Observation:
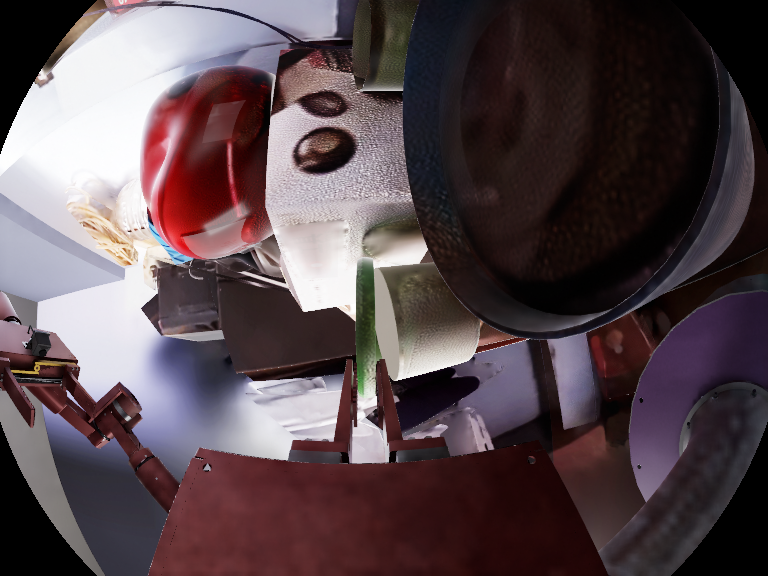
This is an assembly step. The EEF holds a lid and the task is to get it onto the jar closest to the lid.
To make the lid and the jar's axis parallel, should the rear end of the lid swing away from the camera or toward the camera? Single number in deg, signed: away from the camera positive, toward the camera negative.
-7

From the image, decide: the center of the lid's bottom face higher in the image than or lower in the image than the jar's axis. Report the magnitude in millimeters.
lower, 1 mm

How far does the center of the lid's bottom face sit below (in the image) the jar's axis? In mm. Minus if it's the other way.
1

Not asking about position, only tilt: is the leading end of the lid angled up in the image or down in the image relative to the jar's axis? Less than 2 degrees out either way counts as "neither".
down

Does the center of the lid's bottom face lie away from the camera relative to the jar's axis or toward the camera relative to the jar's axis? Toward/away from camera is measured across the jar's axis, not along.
toward
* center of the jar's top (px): (383, 324)
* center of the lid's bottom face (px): (373, 327)
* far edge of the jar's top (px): (374, 326)
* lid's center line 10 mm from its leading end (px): (361, 327)
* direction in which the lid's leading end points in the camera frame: [1.00, -0.01, 0.07]
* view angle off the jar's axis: 80 degrees
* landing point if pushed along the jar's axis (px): (389, 324)
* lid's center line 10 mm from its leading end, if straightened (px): (361, 329)
